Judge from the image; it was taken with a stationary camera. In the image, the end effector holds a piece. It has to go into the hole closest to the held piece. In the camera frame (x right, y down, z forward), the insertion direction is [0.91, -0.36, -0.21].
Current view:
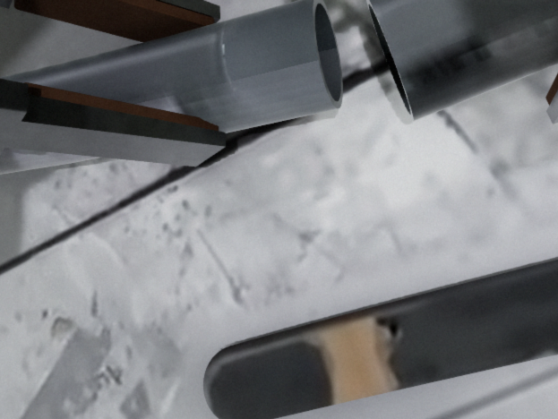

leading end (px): (329, 53)
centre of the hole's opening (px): (391, 59)
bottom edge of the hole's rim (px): (412, 114)
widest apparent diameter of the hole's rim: 119 px
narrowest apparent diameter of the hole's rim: 7 px
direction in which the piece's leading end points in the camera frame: [0.94, -0.13, -0.31]

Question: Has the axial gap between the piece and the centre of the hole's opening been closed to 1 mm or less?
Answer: no
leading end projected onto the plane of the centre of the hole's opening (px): (382, 29)

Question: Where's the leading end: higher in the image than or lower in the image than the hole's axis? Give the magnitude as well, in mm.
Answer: higher, 7 mm

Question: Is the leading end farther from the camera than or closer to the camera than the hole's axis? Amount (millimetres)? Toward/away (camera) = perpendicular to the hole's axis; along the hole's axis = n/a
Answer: Unclear from this view: probably between 19 mm closer and 1 mm closer. A closer look or another angle would help.

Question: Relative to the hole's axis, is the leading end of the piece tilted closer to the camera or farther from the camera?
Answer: closer

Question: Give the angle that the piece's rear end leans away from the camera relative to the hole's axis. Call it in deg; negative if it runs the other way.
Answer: +9.1
